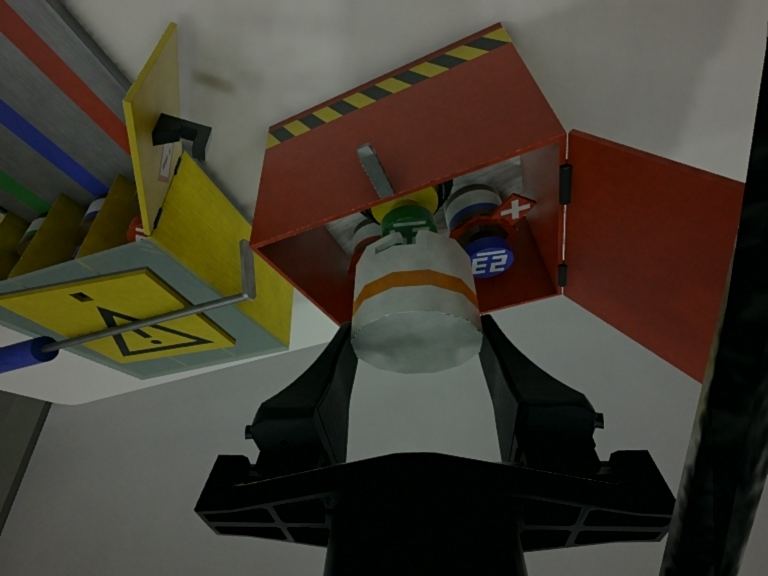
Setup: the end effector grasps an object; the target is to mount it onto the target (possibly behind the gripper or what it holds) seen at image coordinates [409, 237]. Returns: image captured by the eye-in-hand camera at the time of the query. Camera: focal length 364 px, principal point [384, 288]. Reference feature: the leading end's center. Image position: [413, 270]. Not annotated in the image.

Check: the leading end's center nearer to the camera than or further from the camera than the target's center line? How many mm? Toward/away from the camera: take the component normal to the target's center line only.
5.0 mm further
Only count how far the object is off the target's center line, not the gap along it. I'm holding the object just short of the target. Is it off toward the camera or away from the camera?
It's off away from the camera.
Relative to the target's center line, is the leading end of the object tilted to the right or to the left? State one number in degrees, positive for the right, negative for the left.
+4
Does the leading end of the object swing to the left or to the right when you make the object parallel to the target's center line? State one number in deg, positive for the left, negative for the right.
+4
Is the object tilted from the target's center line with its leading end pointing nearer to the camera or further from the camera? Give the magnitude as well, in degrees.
4° further
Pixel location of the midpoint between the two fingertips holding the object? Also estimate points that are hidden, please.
[416, 330]
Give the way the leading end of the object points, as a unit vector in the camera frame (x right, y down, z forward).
[0.01, -0.80, 0.61]
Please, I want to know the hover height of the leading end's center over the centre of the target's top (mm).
20.5
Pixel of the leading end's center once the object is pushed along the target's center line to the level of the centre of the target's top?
[408, 243]
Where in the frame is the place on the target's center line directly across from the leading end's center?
[413, 265]
